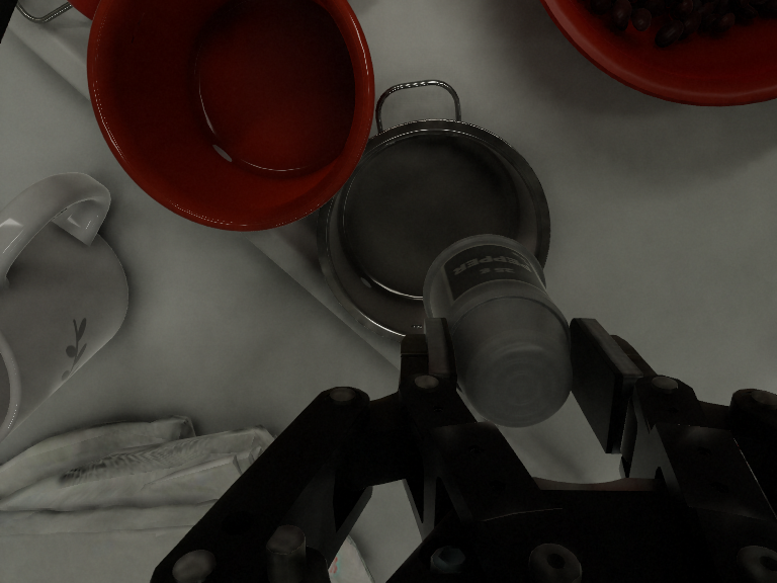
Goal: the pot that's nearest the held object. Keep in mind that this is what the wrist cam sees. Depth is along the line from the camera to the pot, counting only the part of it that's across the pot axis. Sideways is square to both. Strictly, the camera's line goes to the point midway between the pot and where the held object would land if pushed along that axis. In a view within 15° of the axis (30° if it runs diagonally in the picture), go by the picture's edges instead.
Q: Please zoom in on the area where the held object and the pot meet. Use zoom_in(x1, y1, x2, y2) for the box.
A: zoom_in(260, 0, 720, 460)
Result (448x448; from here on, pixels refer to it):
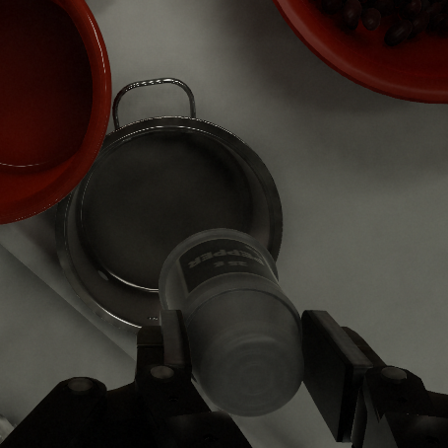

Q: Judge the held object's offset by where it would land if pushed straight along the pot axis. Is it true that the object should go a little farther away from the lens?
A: No

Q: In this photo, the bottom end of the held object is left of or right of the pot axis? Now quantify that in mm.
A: Right, 12.1 mm

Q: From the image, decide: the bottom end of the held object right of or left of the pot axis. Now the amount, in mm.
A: Right, 12.1 mm

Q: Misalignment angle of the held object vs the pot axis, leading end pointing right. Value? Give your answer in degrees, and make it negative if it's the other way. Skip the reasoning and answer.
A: 1

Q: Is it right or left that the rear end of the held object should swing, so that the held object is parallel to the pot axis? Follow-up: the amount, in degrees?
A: Right, 1°
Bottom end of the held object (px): (217, 284)
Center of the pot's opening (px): (168, 234)
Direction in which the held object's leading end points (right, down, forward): [0.02, -0.36, 0.93]
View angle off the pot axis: 16°
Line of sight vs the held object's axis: 23°
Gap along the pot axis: 28.3 mm
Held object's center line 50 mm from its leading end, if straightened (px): (242, 341)
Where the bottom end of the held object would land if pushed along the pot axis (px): (207, 262)
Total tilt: 1°
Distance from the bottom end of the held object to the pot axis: 21.6 mm
